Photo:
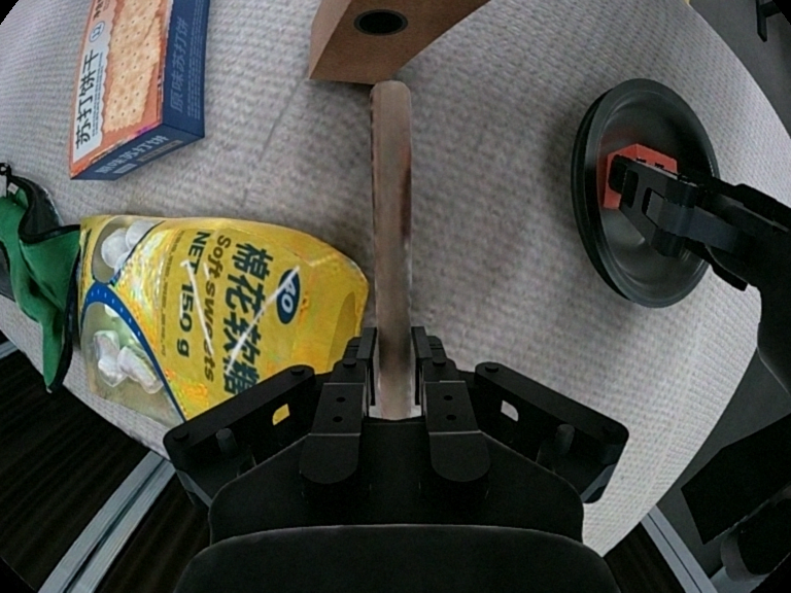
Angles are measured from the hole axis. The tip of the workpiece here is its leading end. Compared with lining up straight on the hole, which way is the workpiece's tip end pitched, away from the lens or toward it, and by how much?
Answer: Toward the lens, 7°

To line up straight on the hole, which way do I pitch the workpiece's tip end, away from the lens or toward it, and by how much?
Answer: Away from the lens, 7°

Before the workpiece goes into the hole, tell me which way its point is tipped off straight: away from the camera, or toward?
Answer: Toward

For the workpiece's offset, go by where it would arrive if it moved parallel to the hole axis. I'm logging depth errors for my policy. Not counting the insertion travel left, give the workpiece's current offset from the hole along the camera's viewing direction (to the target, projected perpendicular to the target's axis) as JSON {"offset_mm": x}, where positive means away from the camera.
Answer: {"offset_mm": 8}

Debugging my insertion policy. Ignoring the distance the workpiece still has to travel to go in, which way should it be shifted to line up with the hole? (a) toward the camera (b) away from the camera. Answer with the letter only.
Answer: a

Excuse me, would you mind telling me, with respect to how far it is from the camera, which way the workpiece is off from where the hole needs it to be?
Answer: Too far from the camera

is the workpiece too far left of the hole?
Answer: no

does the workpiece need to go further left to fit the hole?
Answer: yes

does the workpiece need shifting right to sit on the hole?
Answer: no
